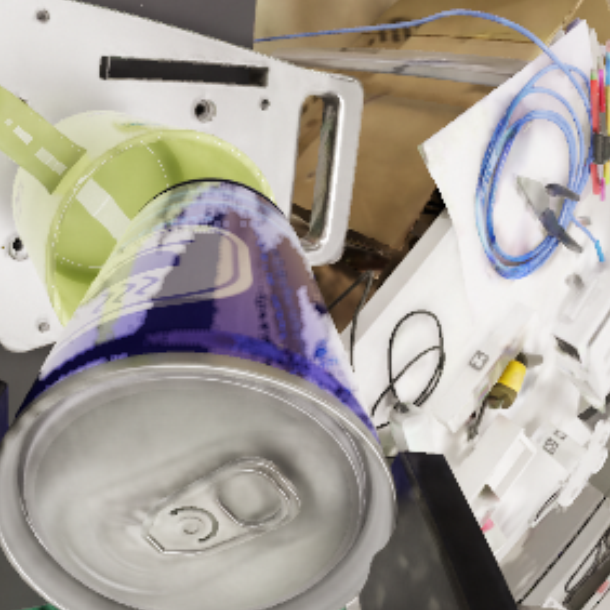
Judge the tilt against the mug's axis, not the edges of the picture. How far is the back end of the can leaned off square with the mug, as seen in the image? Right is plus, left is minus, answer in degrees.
-27.3°
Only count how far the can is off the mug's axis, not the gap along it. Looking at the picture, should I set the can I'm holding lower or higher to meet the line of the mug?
lower
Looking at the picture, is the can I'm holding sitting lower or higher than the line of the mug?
higher
